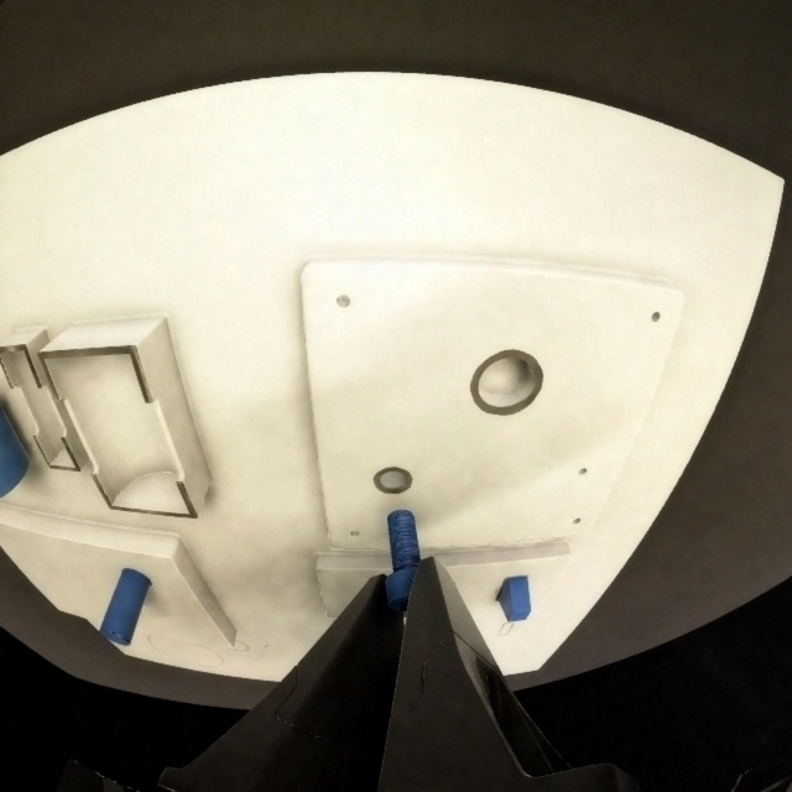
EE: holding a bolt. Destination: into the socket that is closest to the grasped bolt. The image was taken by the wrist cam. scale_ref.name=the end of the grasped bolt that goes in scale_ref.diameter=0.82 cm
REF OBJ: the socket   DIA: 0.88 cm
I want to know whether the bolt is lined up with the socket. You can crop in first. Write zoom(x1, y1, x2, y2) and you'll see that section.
zoom(320, 420, 520, 620)
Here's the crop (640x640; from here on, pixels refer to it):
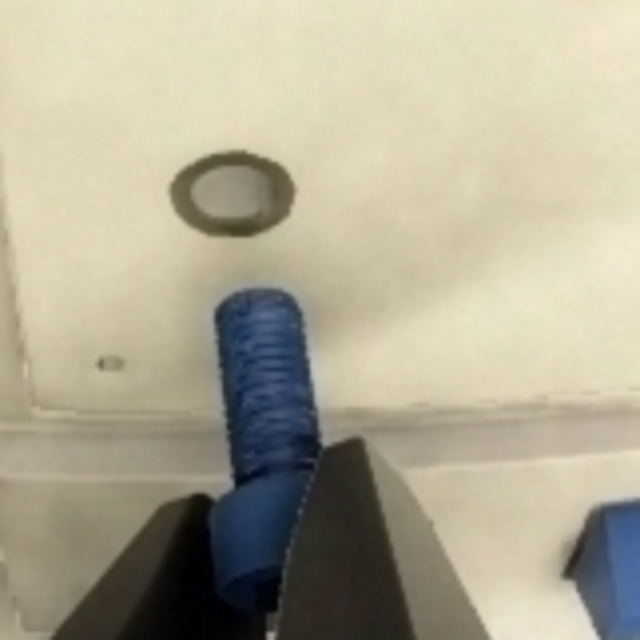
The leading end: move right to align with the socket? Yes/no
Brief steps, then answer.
Leading end at [257, 311], socket at [233, 195]
Gap along the axis ≈ 15.8 mm
Pushed straight in, it lands at [249, 194]
Its miss has a component of 16.1 px right
Scale that way ≈ 9.75 px/mm
Offset = 16.1 / 9.75 = 1.7 mm
Final answer: no
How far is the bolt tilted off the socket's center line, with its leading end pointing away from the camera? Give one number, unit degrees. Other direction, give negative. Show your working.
Leading end at [257, 311]
20 mm back along its center line: [283, 501]
If it were straight, that would be at [269, 489]
The difference has a component of 15.4 px away from the camera
At about 5.95 px/mm, that's 15.4 / 5.95 = 2.6 mm
Its tail end leans asin(2.6 / 20) = 7° that way, so its leading end points toward the camera
Final answer: -7
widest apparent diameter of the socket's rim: 86 px
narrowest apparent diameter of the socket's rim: 59 px
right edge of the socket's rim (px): [276, 193]
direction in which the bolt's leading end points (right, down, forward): [-0.10, -0.65, 0.75]
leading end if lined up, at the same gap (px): [239, 313]
